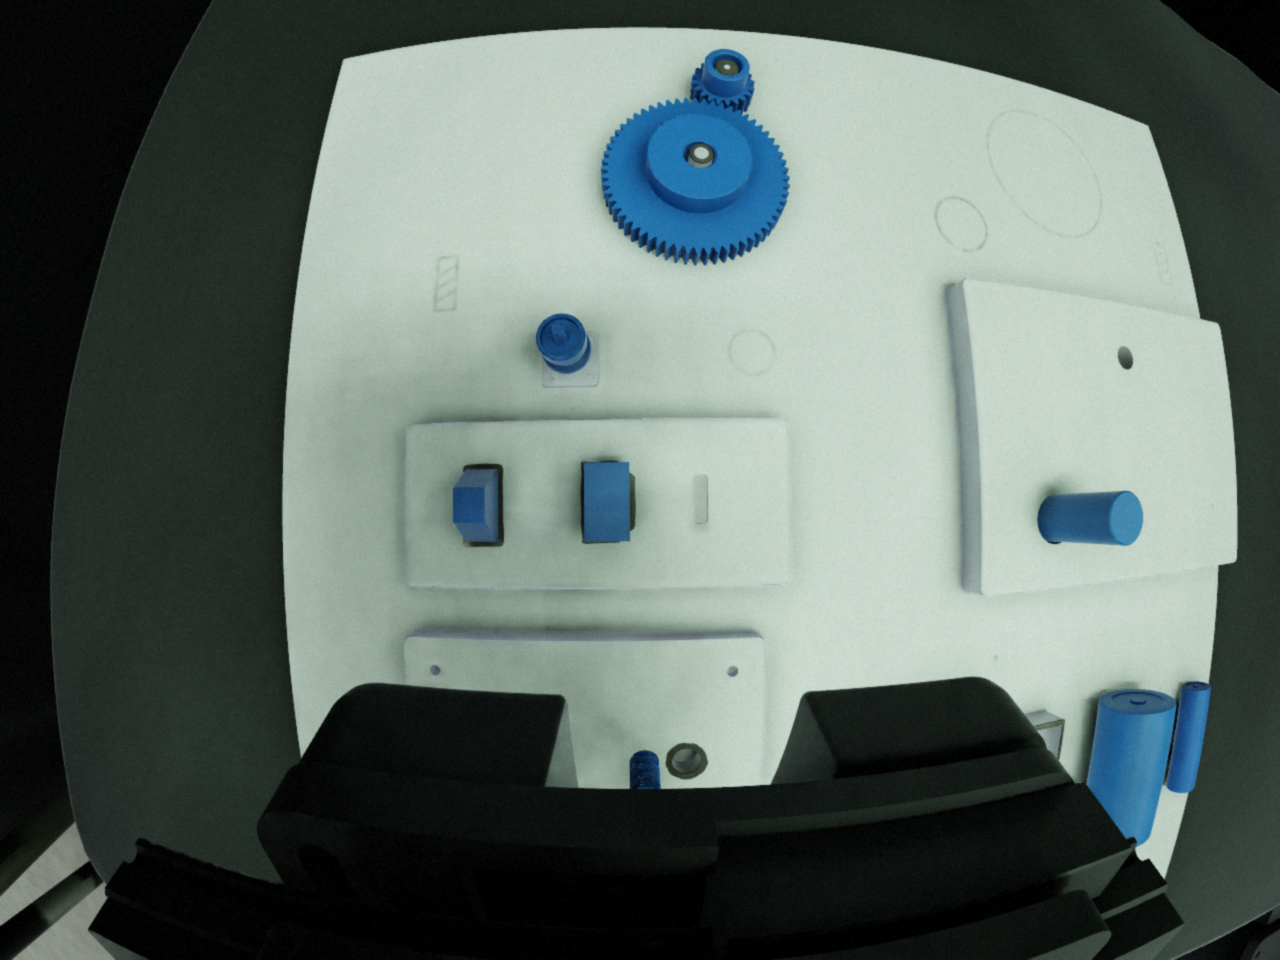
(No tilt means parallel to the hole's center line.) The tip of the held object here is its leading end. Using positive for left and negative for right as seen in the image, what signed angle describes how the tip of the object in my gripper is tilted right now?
-2°

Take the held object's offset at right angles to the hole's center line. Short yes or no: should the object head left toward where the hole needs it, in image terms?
No

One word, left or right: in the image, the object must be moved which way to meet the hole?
right

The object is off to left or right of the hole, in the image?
Left

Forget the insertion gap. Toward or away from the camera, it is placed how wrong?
Too much toward the camera

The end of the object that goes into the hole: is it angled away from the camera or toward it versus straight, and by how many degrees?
Toward the camera, 13°

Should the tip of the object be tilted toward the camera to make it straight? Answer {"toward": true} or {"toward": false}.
{"toward": false}
